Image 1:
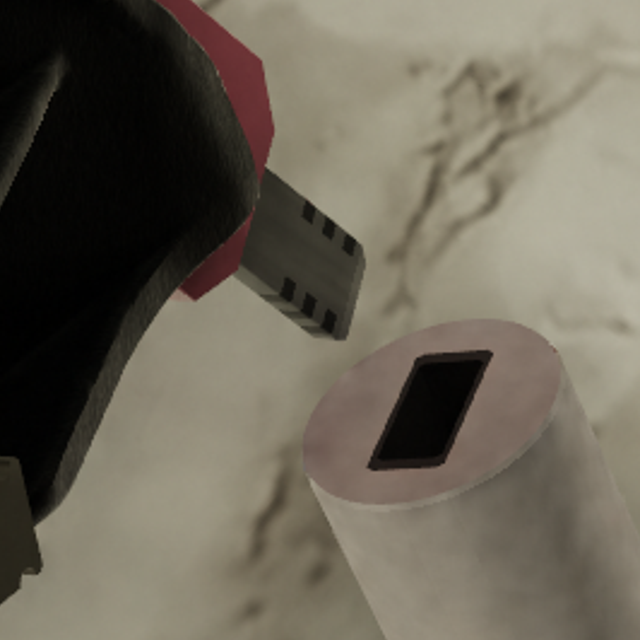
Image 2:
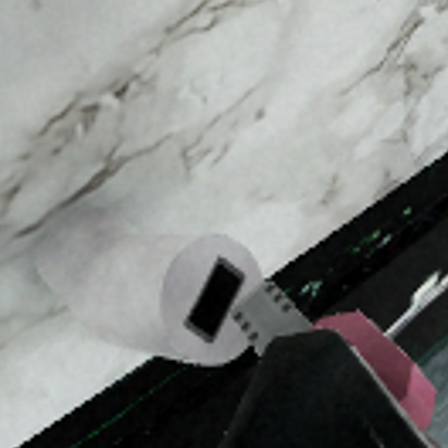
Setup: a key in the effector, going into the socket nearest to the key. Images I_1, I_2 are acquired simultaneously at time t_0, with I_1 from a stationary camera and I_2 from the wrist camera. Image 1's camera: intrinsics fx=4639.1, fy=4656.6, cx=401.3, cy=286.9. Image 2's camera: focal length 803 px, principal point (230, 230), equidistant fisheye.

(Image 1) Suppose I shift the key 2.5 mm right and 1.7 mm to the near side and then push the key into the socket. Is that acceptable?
No. Tilt the key's tail end 16° right and 22° to the far side, pivoting on its leading end. Turn it 8° counterclockwise, as seen from its tail end. Then make that move, and push it straight in.
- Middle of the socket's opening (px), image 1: (430, 409)
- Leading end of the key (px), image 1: (352, 301)
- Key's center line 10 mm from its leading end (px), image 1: (301, 262)
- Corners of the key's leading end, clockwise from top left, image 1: (354, 257), (372, 258), (350, 346), (331, 345)
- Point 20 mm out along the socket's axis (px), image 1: (358, 254)
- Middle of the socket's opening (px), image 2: (215, 300)
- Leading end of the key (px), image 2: (248, 295)
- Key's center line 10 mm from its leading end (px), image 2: (268, 319)
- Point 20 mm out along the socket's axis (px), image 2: (278, 305)
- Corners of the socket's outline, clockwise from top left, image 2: (218, 261), (241, 279), (212, 338), (188, 321)
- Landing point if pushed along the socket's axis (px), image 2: (205, 292)
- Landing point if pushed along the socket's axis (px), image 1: (403, 411)
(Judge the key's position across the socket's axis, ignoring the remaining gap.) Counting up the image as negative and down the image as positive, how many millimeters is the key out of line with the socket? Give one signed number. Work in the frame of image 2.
-1.4 mm
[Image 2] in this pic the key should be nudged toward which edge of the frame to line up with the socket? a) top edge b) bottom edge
b
